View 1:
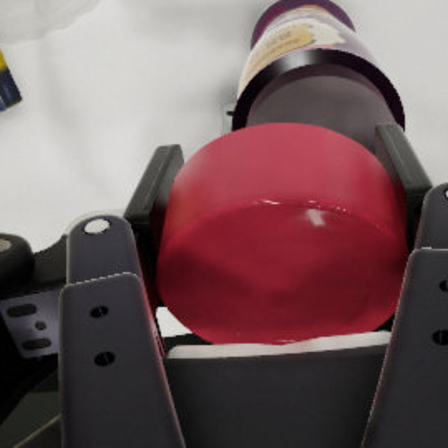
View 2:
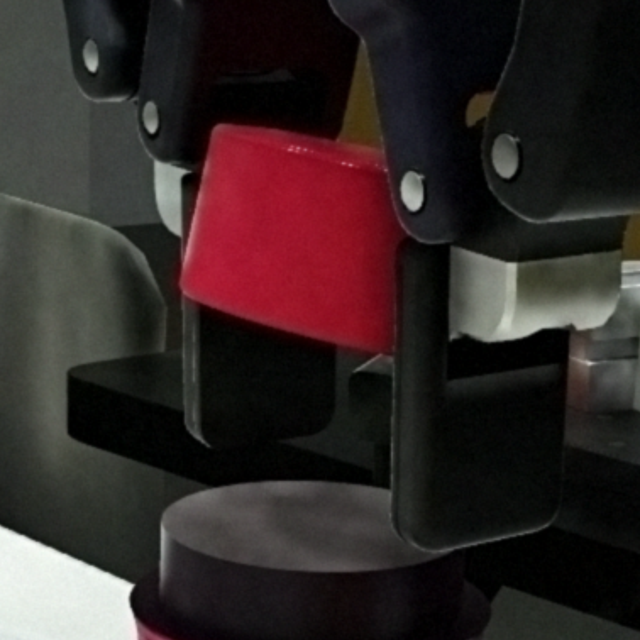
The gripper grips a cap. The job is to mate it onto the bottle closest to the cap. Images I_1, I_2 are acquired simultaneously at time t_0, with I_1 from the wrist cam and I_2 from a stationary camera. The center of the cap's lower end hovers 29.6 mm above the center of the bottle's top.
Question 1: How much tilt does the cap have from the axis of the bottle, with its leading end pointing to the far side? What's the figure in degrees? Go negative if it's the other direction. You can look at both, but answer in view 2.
-6

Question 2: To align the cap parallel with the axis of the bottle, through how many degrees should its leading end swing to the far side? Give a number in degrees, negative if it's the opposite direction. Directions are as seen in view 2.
+6

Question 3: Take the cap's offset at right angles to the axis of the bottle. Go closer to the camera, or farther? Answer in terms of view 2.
Farther.

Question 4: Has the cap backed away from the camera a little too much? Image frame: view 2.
No

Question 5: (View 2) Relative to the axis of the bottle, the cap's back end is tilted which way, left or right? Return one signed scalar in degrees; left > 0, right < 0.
-10

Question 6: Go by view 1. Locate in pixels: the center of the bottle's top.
[322, 150]

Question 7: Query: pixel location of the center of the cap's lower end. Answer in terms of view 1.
[282, 215]

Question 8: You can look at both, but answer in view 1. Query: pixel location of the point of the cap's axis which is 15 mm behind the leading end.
[283, 267]

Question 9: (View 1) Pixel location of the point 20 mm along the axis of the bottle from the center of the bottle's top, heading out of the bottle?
[328, 188]

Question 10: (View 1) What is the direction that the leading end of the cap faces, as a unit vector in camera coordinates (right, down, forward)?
[-0.02, -0.55, 0.83]

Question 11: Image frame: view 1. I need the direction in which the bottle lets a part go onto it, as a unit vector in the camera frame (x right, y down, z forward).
[-0.01, -0.38, 0.92]

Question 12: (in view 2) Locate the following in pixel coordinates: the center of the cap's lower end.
[367, 329]

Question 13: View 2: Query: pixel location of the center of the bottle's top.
[315, 523]

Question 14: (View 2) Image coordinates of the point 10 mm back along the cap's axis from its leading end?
[384, 254]

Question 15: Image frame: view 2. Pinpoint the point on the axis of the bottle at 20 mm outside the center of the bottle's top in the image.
[321, 382]

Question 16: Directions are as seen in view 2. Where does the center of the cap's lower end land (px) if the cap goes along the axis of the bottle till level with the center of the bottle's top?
[357, 545]

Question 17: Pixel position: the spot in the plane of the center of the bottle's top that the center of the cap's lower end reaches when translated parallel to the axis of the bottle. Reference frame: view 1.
[281, 154]
